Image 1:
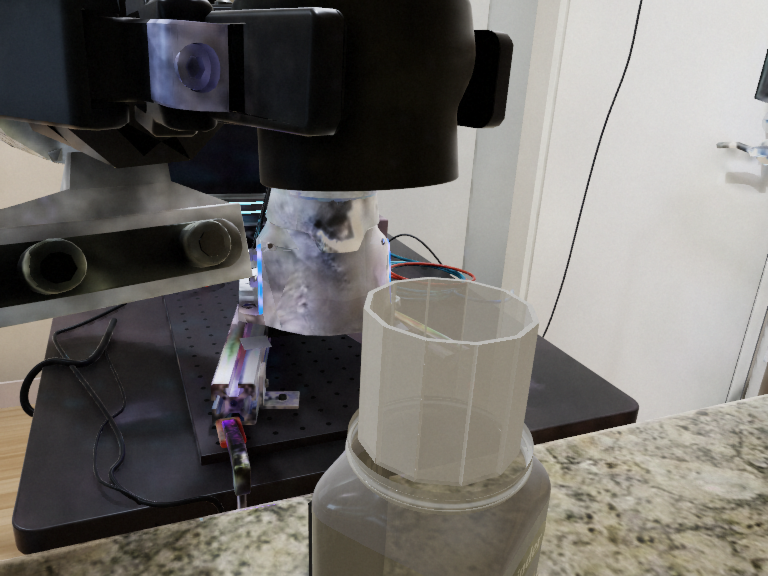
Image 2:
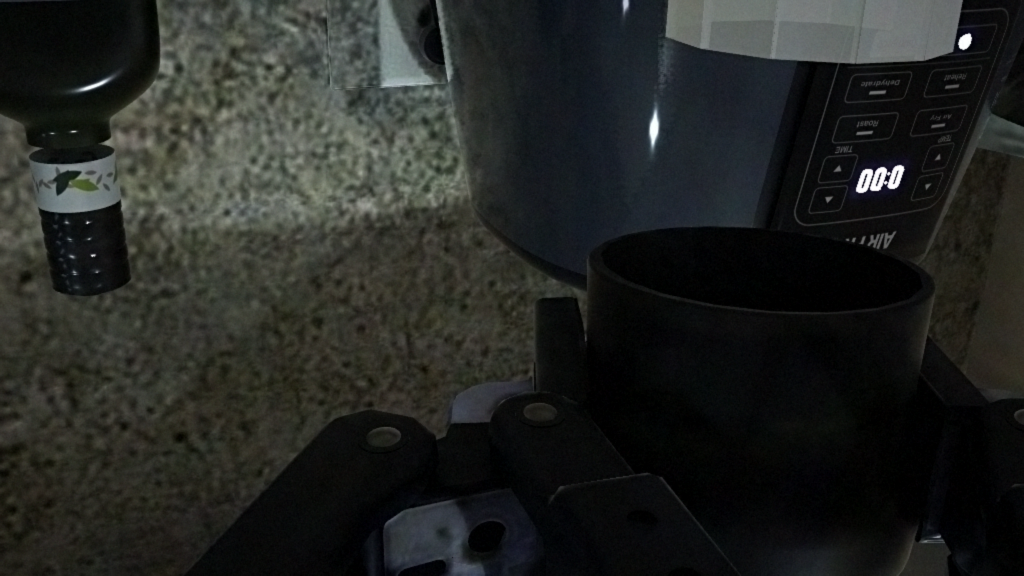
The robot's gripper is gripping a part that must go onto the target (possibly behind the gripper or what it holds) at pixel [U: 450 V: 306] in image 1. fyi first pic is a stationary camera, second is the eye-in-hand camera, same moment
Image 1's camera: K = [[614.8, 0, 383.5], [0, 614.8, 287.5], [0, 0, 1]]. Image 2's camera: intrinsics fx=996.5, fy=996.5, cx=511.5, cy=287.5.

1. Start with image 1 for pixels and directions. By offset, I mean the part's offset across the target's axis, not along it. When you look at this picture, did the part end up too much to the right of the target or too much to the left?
left
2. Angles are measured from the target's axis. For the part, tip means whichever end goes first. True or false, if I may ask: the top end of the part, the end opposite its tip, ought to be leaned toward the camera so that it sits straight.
True
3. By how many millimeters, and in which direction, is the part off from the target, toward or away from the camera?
9.7 mm away from the camera
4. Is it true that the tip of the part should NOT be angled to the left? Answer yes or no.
no
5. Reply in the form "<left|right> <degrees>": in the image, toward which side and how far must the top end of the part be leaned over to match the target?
right 4
